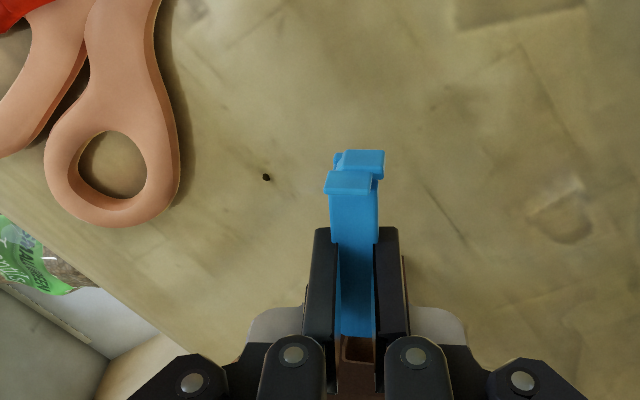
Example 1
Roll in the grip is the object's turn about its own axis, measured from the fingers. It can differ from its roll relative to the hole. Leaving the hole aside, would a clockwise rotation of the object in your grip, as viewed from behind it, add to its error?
Yes

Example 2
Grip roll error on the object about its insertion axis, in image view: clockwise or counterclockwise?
clockwise

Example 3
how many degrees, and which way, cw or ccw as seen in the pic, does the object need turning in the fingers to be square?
5° ccw

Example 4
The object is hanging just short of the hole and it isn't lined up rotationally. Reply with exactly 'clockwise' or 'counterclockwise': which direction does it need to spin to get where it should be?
counterclockwise

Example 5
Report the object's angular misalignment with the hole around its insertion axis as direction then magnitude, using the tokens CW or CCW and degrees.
CW 6

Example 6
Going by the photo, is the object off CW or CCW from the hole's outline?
It's off 6° CW.

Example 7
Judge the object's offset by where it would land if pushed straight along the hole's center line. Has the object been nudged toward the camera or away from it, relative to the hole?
Away from it

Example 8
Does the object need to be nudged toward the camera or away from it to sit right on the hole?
Toward it

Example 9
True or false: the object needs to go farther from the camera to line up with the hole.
False

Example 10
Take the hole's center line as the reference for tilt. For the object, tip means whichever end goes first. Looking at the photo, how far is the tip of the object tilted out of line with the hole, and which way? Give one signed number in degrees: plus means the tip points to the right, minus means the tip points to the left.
11°

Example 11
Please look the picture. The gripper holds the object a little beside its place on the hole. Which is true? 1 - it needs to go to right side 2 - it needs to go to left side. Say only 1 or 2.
1
